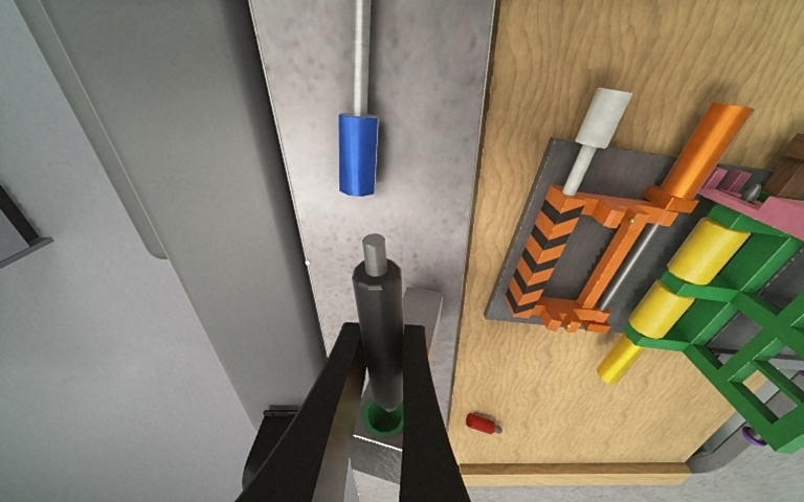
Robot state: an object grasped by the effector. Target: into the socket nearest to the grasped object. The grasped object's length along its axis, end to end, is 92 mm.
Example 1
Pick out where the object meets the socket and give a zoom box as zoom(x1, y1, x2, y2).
zoom(260, 282, 480, 502)
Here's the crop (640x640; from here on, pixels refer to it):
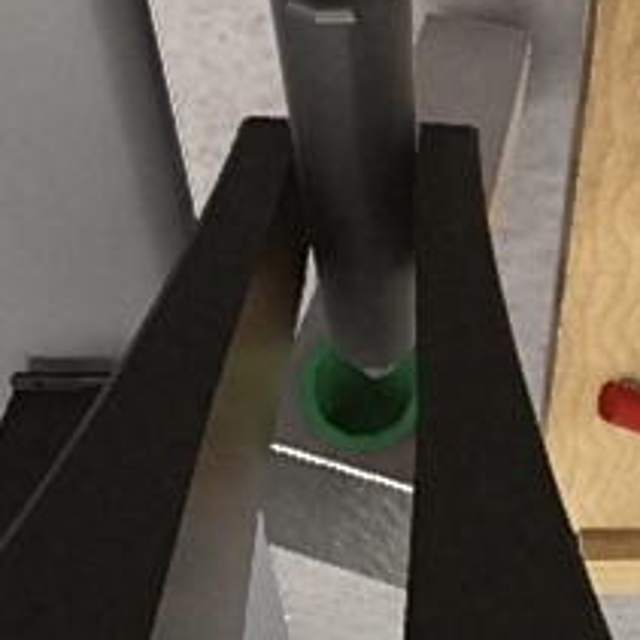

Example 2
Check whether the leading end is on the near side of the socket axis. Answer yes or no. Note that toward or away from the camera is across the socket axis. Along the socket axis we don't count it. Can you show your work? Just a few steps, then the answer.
Leading end at [377, 357], socket at [363, 383]
Gap along the axis ≈ 14.8 mm
Pushed straight in, it lands at [377, 410]
Its miss has a component of 26.6 px to the near side
Scale that way ≈ 6.06 px/mm
Offset = 26.6 / 6.06 = 4.4 mm
Answer: Yes

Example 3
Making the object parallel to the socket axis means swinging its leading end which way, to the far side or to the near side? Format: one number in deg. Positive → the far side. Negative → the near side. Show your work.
If it were straight, the object would be seen about 31° from end-on
It's seen about 25° from end-on
Its tail end leans 31 - 25 = 6° to the near side, so its leading end points to the far side
Answer: -6

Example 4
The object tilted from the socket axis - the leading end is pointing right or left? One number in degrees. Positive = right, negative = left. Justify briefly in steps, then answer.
Leading end at [377, 357]
50 mm back along its center line: [358, 160]
If it were straight, that would be at [381, 125]
The difference has a component of 22.3 px left
At about 8.2 px/mm, that's 22.3 / 8.2 = 2.7 mm
Its tail end leans asin(2.7 / 50) = 3° that way, so its leading end points right
Answer: 3

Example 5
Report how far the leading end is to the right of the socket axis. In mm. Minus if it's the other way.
2.2

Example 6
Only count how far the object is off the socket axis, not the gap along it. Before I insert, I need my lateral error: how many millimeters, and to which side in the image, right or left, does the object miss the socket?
2.2 mm, right
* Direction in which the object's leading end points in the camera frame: [0.02, 0.79, 0.62]
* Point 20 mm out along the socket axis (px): [363, 311]
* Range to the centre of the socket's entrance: 16.7 cm
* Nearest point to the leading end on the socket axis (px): [363, 331]
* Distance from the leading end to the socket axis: 4.9 mm
